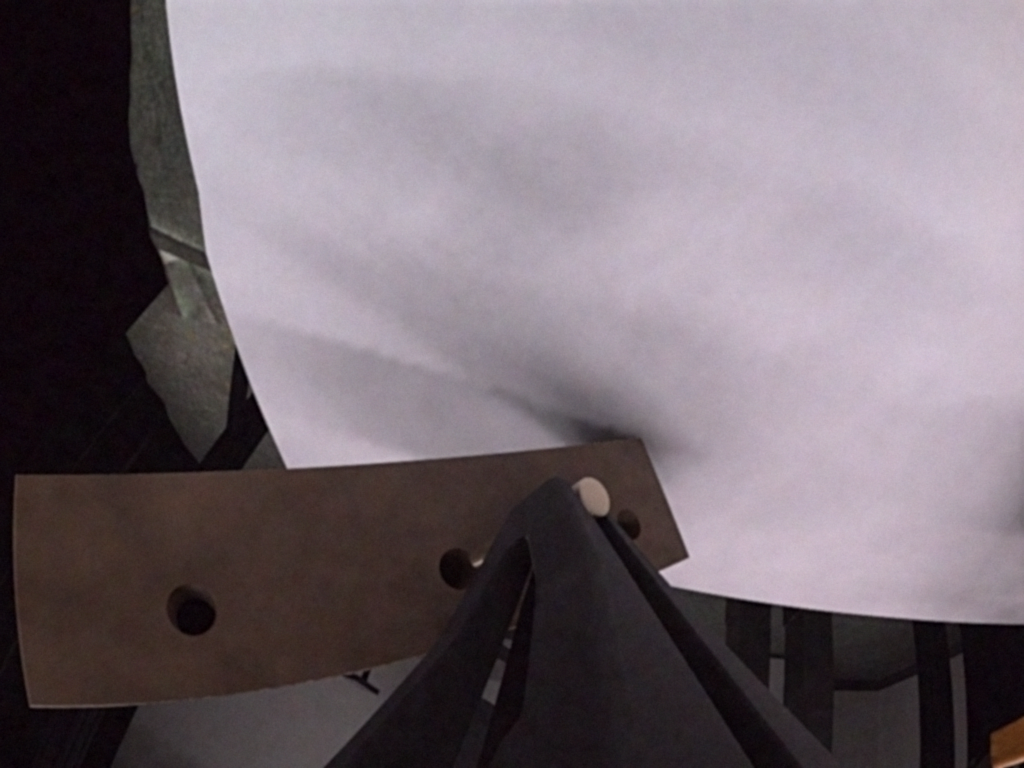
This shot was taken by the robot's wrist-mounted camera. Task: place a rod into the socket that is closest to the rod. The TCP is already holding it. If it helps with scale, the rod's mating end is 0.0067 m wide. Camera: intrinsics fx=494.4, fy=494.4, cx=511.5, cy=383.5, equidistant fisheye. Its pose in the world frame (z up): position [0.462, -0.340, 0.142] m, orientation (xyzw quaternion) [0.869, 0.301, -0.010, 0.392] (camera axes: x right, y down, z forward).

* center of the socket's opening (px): [458, 568]
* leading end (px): [477, 558]
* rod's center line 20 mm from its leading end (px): [528, 532]
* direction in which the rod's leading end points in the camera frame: [-0.59, 0.53, 0.61]
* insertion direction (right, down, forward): [-0.52, 0.51, 0.69]
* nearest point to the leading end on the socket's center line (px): [476, 560]
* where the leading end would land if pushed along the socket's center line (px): [459, 567]
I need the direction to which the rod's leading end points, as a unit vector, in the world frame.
[-0.07, -0.99, 0.08]
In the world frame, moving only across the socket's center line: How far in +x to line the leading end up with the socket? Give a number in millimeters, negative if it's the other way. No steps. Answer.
0
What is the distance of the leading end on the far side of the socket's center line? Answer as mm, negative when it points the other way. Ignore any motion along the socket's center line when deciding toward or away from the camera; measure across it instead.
0
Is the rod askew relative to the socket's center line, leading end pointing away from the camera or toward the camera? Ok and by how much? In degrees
6° toward
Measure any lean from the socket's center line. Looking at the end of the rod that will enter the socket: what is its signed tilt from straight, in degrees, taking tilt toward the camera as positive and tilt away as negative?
6°
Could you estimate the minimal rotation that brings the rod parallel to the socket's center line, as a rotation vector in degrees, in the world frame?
[5, 0, 4]
